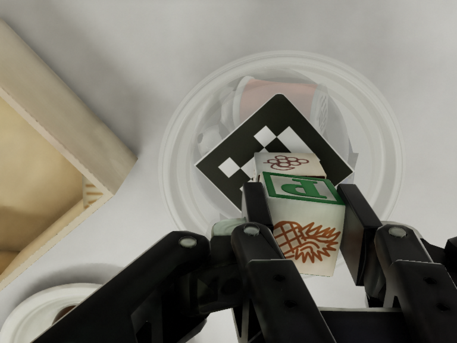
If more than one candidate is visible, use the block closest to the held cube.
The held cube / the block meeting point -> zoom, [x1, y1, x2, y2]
[240, 130, 360, 250]
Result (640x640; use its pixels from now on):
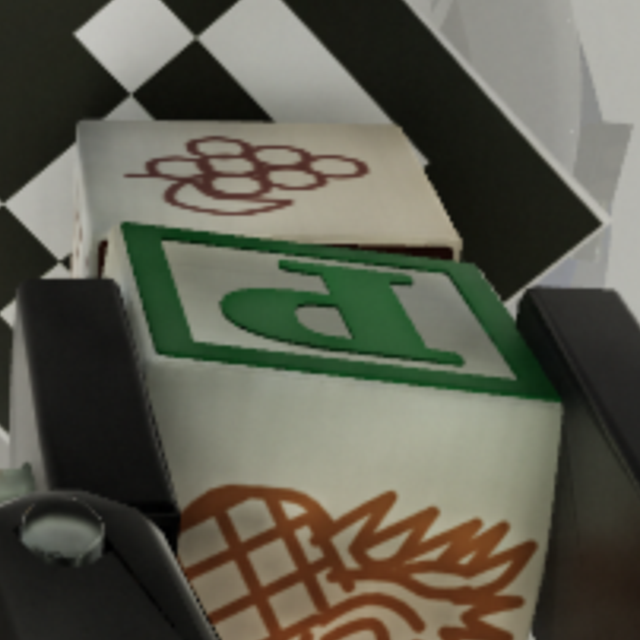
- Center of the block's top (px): [265, 405]
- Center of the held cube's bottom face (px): [264, 412]
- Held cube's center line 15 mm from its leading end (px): [294, 490]
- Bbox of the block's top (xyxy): [76, 231, 466, 570]
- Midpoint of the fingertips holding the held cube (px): [306, 401]
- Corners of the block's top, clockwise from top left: [88, 231], [466, 238], [433, 570], [76, 563]
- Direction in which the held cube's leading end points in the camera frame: [-0.01, -0.31, 0.95]
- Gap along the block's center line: 0.2 cm
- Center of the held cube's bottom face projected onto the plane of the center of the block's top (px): [261, 399]
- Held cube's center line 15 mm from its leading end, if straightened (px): [287, 499]

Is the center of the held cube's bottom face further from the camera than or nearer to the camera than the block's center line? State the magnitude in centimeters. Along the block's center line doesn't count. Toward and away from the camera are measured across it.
0.1 cm nearer

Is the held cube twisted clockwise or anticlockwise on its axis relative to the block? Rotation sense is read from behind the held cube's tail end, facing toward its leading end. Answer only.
Clockwise

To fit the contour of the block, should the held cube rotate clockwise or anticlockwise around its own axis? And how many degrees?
7° anticlockwise

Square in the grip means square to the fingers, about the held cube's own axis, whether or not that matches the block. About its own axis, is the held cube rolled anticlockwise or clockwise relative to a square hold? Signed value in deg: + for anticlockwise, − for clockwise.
-6

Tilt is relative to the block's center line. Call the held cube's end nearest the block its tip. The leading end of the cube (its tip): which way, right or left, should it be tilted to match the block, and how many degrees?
Right, 2°

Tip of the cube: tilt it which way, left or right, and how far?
2° to the right

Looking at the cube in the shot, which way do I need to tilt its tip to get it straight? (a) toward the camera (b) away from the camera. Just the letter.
a

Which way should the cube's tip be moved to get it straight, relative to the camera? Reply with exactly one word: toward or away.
toward
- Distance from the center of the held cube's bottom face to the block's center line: 0.1 cm
